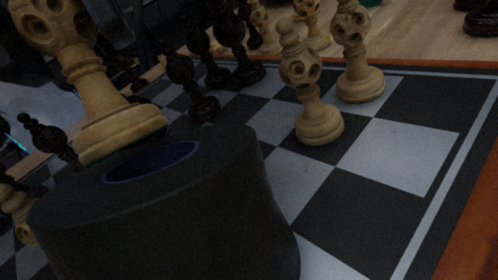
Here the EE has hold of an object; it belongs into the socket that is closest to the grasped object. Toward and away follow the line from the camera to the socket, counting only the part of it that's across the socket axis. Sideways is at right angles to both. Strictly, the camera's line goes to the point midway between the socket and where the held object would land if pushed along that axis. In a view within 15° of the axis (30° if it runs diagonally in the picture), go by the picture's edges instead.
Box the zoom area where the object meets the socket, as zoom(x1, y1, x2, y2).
zoom(0, 0, 280, 280)
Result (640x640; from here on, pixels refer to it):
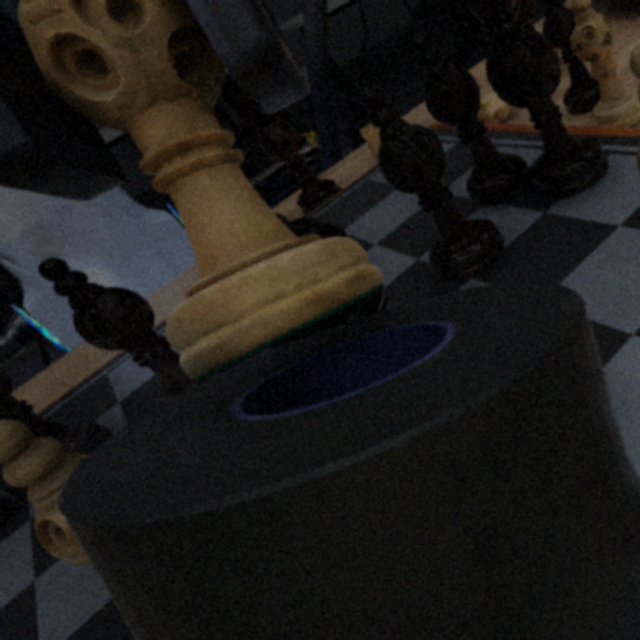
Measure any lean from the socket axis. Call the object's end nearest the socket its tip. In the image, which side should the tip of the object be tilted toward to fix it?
Left
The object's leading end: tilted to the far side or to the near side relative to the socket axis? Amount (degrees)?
near side, 9°
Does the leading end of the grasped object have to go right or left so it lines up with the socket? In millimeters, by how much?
right, 5.0 mm
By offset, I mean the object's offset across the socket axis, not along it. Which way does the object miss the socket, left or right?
left
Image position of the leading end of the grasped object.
[296, 332]
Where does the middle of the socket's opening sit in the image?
[348, 364]
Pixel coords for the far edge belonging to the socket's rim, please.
[338, 345]
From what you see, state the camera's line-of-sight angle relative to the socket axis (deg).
77°
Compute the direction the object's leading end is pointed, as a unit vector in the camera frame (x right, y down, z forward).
[0.44, 0.88, 0.19]
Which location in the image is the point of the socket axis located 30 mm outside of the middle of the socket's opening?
[268, 165]
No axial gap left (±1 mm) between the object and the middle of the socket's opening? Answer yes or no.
no
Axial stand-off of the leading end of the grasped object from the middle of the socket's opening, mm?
7.0 mm
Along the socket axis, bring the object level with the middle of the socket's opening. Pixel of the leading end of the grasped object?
[314, 376]
